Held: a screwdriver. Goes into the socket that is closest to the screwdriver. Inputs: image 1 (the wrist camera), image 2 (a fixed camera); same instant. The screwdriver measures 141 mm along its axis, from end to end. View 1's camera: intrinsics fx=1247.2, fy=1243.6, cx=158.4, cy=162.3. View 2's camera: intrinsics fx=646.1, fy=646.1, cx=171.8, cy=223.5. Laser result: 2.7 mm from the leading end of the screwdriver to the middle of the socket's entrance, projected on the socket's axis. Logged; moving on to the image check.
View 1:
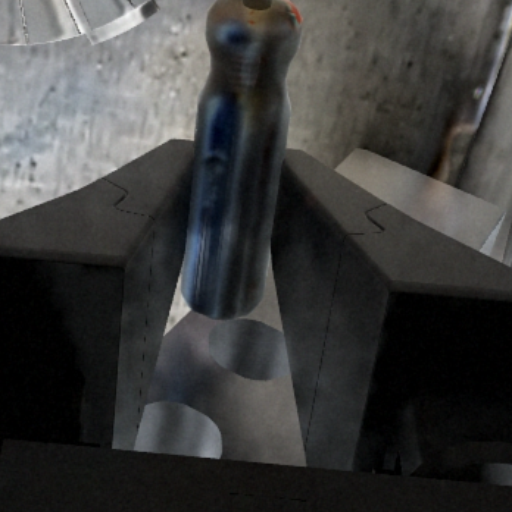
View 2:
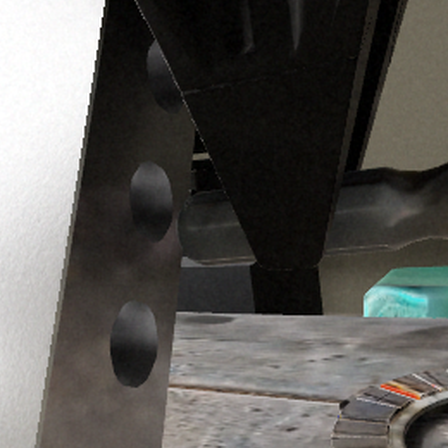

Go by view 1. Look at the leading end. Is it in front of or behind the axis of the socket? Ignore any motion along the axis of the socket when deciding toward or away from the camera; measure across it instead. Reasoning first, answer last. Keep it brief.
View 1: leading end at [219, 304], socket at [252, 348]
View 2: leading end at [185, 229], socket at [152, 201]
Let g be the gap along the axis, d the offset away from view 1's camera, and s the offset to the right in view 1
s ≈ -7.4 mm
In view 1 it looks 5.6 mm out along the axis: 0.79 g + 0.62 d + 0.01 s = 5.6
In view 2 it looks 6.2 mm across the axis (down is positive): 1.0 d - 0.06 s = 6.2
Solving: g = 2.7 mm, d = 5.8 mm
Answer: Behind
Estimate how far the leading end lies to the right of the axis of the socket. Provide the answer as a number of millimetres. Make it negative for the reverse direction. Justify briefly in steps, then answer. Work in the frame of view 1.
Leading end at [219, 304], socket at [252, 348]
Gap along the axis ≈ 2.7 mm
Pushed straight in, it lands at [215, 316]
Its miss has a component of 43.4 px to the left
Scale that way ≈ 5.87 px/mm
Offset = 43.4 / 5.87 = 7.4 mm
Answer: -7.4
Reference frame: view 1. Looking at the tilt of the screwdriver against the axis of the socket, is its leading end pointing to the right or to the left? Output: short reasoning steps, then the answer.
Leading end at [219, 304]
50 mm back along its center line: [253, 44]
If it were straight, that would be at [286, 48]
The difference has a component of 32.5 px to the left
At about 6.6 px/mm, that's 32.5 / 6.6 = 4.9 mm
Its rear end leans asin(4.9 / 50) = 6° that way, so its leading end points to the right
Answer: Right
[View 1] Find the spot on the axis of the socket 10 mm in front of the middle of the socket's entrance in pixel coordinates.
[265, 302]
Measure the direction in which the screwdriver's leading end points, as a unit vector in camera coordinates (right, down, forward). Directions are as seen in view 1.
[-0.08, 0.85, 0.52]
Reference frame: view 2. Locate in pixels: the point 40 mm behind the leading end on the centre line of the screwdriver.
[390, 213]
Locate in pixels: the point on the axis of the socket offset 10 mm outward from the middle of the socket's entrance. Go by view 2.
[197, 197]
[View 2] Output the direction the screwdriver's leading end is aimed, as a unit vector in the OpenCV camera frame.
[-0.90, 0.08, 0.43]
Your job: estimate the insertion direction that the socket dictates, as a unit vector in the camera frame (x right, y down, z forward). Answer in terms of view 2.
[-0.85, 0.05, 0.52]
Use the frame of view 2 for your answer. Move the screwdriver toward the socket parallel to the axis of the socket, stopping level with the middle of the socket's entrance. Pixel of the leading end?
[173, 230]
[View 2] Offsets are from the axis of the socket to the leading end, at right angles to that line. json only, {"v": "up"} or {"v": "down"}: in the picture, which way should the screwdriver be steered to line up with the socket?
{"v": "up"}
